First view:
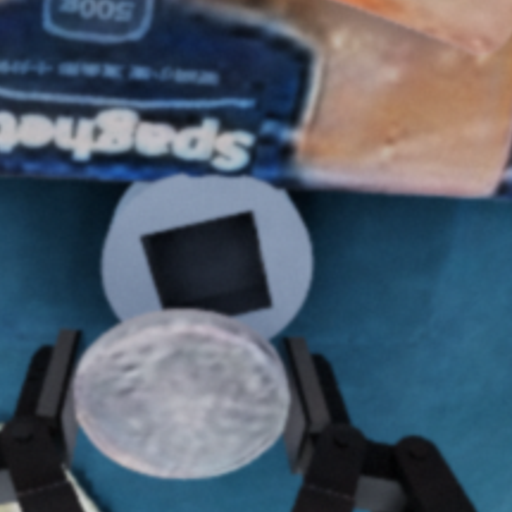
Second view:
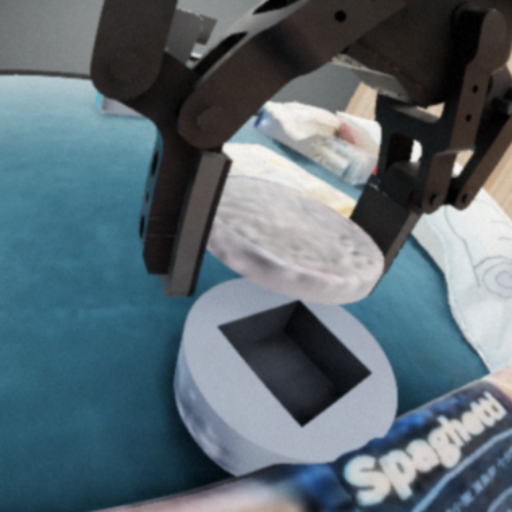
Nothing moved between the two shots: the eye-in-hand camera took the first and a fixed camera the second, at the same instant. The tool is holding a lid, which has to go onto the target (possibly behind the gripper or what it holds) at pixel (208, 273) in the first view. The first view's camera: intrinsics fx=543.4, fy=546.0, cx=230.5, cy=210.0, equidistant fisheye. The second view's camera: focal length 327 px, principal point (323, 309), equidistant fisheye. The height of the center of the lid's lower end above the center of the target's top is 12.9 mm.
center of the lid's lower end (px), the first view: (180, 396)
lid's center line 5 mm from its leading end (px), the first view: (181, 408)
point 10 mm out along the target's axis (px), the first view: (210, 291)
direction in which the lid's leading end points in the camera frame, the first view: [-0.08, -0.39, 0.92]
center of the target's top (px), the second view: (300, 352)
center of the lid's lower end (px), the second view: (287, 236)
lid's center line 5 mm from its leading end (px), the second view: (293, 222)
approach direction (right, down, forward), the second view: [-0.44, 0.71, 0.55]
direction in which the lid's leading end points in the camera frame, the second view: [-0.44, 0.72, 0.53]
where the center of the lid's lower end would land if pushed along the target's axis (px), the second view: (271, 269)
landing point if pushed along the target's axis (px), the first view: (180, 368)
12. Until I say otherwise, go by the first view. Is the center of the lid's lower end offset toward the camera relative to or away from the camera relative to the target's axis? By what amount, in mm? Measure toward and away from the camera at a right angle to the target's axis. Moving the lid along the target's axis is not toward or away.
away, 33 mm
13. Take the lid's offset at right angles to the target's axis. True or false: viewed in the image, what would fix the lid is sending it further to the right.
True
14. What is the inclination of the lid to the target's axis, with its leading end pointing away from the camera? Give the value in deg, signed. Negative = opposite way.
-1
